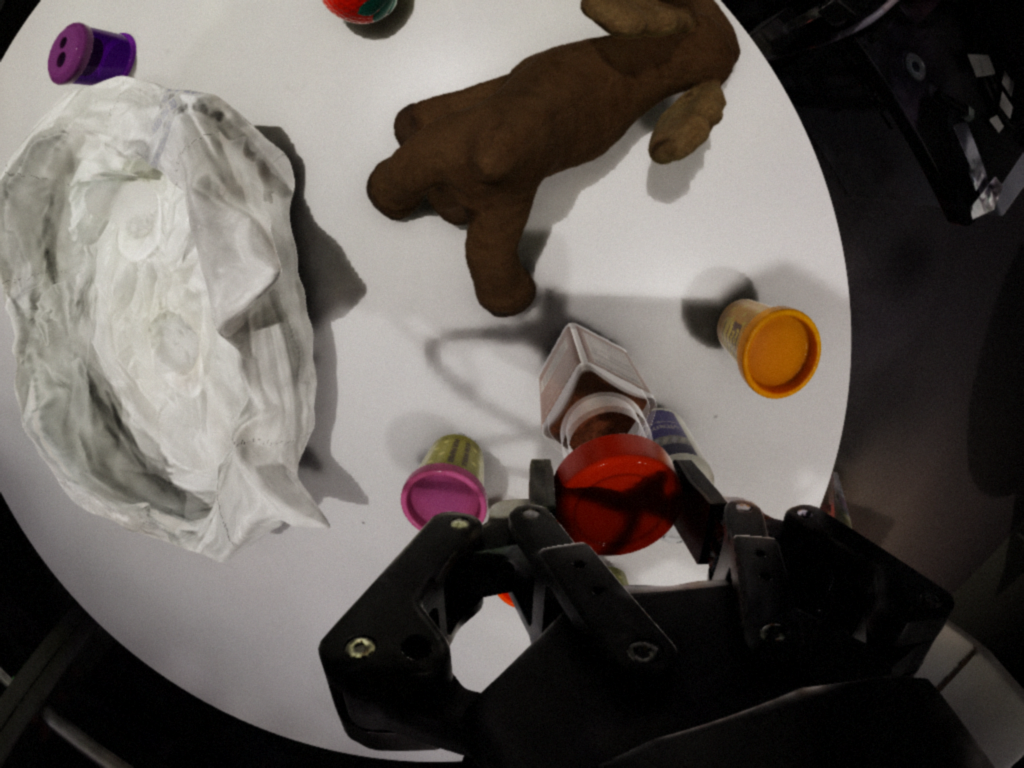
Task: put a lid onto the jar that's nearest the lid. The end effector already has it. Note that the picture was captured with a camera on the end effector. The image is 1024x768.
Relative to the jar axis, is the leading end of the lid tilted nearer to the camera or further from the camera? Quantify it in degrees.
4° nearer
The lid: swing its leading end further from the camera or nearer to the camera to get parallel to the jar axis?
further
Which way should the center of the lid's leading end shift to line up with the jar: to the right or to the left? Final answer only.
right
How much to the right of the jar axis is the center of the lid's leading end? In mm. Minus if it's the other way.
-1.8
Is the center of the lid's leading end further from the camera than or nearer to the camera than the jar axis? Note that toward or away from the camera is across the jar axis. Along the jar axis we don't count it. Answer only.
nearer
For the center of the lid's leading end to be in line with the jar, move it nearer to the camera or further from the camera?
further
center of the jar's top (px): (608, 448)
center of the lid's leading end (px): (613, 486)
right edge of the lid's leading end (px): (673, 468)
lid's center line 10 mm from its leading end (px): (618, 504)
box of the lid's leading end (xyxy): [551, 433, 674, 531]
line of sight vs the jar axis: 31°
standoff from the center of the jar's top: 31.9 mm
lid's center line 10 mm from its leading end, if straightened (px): (618, 502)
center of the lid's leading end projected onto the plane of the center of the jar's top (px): (602, 443)
